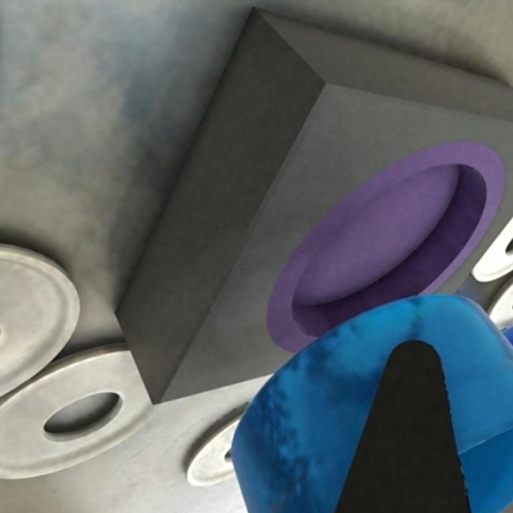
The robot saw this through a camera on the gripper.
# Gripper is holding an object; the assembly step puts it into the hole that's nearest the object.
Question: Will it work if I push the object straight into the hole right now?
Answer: No. Swing the object's back end 4.5 degrees to the right and 5.8 degrees away from the viewer, pivoting on its leading end. Shift the object 23.0 mm to the right and 18.0 mm away from the viewer. Then guide it straight in.
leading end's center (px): (363, 383)
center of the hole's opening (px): (395, 256)
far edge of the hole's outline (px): (417, 295)
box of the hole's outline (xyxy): [291, 163, 486, 337]
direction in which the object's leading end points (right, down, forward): [-0.46, -0.61, 0.64]
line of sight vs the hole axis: 64.6 degrees
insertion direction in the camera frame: [-0.55, -0.62, 0.56]
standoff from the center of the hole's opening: 26.5 mm
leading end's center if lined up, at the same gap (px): (461, 336)
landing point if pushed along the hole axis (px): (299, 287)
